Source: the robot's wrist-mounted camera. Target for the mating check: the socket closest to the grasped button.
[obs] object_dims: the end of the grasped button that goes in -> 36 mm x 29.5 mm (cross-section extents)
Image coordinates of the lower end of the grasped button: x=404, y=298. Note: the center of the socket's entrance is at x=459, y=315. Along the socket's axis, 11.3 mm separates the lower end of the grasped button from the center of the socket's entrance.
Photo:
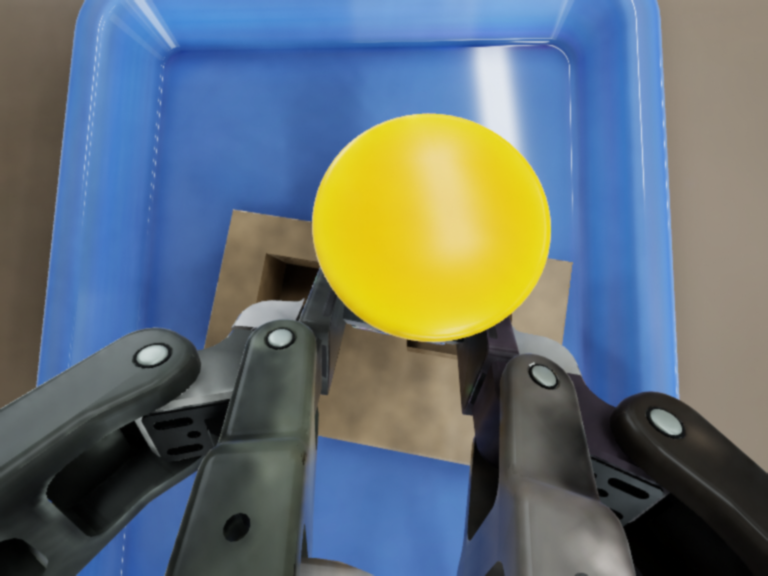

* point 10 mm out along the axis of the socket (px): x=463, y=315

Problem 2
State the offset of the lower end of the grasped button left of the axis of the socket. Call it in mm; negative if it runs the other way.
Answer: 21.4

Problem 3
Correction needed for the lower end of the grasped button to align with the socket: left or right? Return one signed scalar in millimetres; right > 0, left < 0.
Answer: 21.4

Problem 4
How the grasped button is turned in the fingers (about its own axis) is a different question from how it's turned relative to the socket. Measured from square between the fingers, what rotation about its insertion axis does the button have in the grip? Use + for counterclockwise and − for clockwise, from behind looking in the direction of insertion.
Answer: -3°

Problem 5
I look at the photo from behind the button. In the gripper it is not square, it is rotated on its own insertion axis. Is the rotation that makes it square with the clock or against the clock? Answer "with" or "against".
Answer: against
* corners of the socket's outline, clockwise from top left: x=414, y=264, x=517, y=281, x=505, y=368, x=400, y=349
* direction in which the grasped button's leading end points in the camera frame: [0.00, 0.19, 0.98]
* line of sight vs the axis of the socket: 9 degrees

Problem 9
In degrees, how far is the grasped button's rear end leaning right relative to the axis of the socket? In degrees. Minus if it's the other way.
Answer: 3

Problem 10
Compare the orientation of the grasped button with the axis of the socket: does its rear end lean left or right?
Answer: right
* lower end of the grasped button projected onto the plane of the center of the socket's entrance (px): x=404, y=300

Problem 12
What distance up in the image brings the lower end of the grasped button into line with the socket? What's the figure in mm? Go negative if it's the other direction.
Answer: -6.0

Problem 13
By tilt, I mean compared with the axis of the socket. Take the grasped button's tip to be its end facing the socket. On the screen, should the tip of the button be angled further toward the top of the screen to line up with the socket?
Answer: Yes
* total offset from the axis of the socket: 22.2 mm
